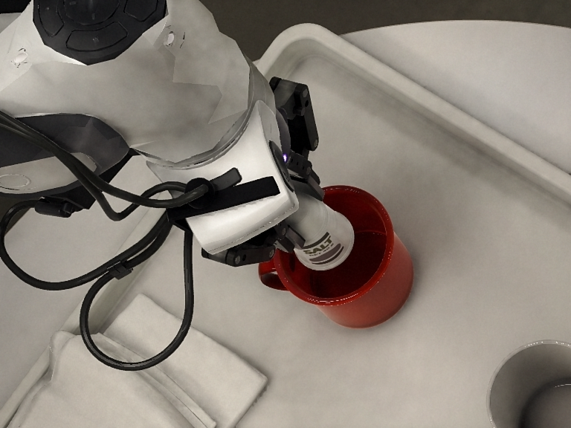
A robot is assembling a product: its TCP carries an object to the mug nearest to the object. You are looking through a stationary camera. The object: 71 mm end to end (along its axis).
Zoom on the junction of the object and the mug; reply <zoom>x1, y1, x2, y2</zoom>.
<zoom>230, 150, 440, 360</zoom>
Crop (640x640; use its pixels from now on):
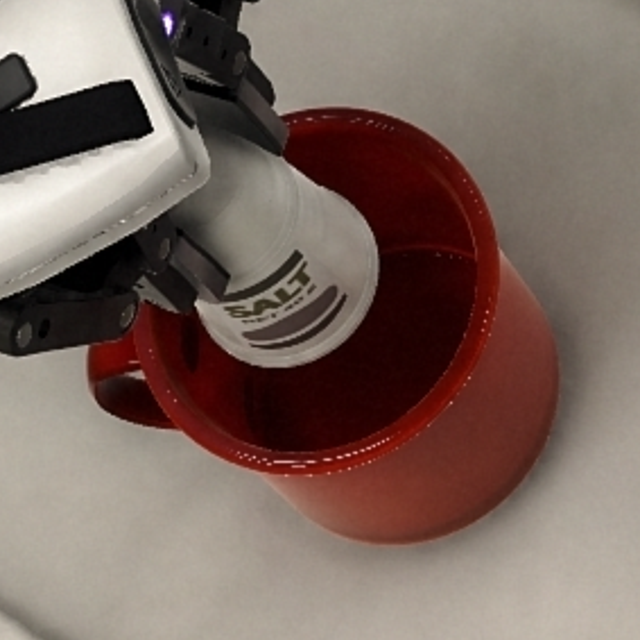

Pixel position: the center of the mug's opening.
(312, 285)

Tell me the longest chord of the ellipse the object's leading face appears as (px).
193 px

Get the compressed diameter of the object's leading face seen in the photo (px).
170 px

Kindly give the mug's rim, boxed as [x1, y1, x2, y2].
[148, 123, 478, 451]

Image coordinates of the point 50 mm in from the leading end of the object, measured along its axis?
(218, 205)

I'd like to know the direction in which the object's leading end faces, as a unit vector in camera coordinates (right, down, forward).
[0.34, 0.34, 0.88]

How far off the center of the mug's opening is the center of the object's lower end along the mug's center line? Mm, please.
2 mm

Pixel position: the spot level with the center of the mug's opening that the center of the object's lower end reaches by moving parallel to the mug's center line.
(290, 280)

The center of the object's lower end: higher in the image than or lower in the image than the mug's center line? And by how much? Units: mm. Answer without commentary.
Higher, 2 mm

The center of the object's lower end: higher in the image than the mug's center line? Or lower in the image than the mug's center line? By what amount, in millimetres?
Higher, 2 mm
